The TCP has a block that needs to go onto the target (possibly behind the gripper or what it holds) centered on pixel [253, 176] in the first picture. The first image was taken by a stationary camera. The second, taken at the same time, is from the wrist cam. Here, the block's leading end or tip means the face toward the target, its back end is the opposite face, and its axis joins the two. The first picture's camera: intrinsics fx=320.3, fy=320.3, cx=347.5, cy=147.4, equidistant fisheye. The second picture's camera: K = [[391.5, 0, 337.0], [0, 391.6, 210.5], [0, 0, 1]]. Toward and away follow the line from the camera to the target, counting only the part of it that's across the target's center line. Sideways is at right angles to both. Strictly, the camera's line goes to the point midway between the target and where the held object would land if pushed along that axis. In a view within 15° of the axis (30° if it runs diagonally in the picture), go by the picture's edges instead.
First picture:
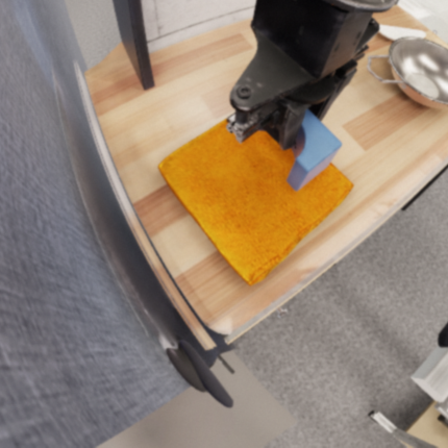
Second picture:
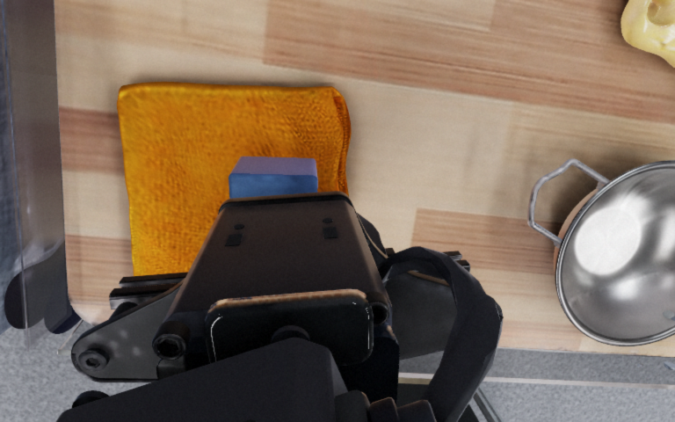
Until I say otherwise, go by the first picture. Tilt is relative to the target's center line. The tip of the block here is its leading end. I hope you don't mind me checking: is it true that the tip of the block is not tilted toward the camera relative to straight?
Yes
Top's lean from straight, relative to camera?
3.0° toward the camera.
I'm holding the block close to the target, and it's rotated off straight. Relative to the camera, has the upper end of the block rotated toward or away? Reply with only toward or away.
toward
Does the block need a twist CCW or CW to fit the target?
It needs a 1.8° twist CCW.
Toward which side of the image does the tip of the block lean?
Left
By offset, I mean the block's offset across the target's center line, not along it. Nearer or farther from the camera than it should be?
farther
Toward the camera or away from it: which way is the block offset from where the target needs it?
Away
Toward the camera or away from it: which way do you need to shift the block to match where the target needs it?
Toward
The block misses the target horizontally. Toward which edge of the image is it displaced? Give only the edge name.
right
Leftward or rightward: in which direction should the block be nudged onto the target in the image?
Leftward
